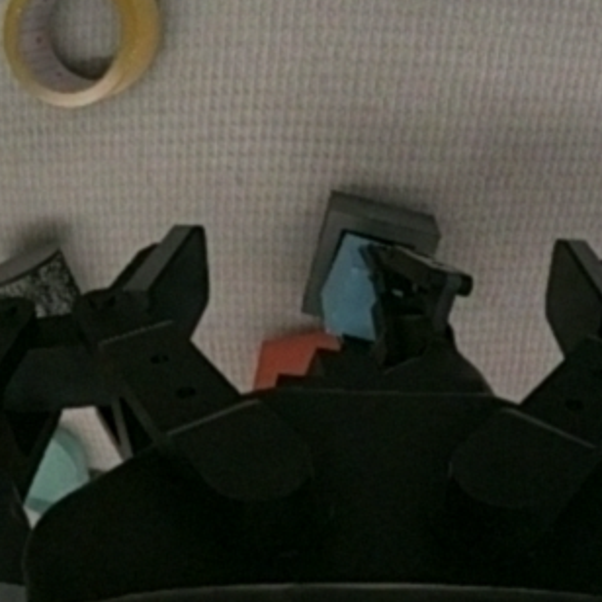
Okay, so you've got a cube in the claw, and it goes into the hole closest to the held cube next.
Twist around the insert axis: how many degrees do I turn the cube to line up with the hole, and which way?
6°, counterclockwise
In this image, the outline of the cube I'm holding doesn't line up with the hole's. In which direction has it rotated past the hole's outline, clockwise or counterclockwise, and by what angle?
Clockwise, 6°.
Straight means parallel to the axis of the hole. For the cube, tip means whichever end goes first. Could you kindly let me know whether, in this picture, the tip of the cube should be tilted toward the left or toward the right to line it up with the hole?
The tip should be tilted toward the right.
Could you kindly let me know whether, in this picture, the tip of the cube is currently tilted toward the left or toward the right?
The tip is tilted toward the left.
